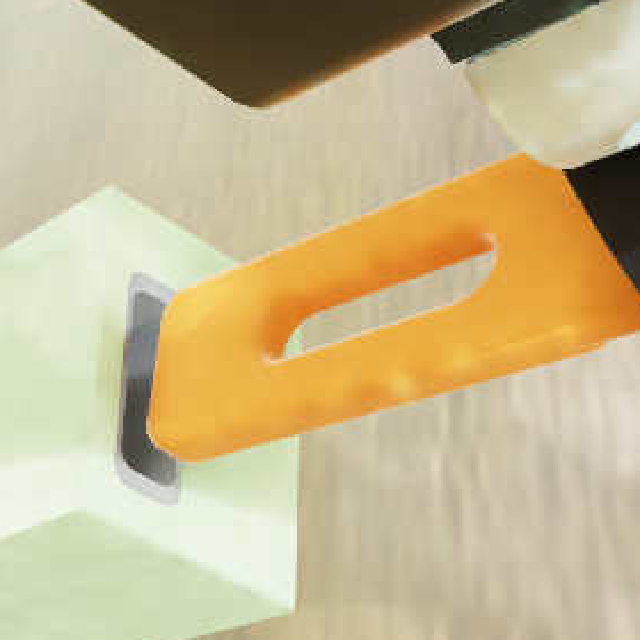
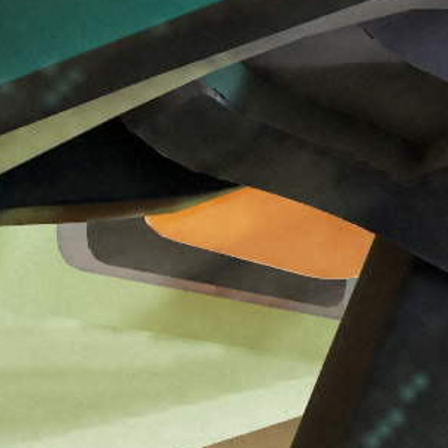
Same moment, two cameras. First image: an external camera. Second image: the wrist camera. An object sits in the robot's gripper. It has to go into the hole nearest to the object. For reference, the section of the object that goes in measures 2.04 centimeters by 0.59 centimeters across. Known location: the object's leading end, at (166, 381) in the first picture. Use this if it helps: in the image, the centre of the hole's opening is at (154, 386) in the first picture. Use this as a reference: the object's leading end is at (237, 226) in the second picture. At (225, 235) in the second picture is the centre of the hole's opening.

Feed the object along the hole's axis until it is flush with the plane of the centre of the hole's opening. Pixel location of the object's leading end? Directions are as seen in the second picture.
(224, 232)
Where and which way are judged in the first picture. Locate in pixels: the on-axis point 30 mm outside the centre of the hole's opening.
(387, 284)
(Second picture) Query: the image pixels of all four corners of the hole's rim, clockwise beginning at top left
(92, 151), (348, 213), (345, 311), (84, 260)
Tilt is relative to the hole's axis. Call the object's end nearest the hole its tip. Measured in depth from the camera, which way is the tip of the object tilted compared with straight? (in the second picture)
Toward the camera
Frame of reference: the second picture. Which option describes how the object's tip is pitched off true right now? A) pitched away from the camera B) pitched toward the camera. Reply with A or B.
B
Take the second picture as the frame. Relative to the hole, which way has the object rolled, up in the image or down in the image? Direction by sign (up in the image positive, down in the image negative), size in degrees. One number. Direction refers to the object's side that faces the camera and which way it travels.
+1.3
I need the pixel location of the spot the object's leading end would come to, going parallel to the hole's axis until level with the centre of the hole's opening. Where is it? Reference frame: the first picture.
(155, 386)
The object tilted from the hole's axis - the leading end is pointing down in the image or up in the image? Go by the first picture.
Up
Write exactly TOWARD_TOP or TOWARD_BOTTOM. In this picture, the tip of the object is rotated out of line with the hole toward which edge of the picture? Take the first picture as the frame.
TOWARD_TOP
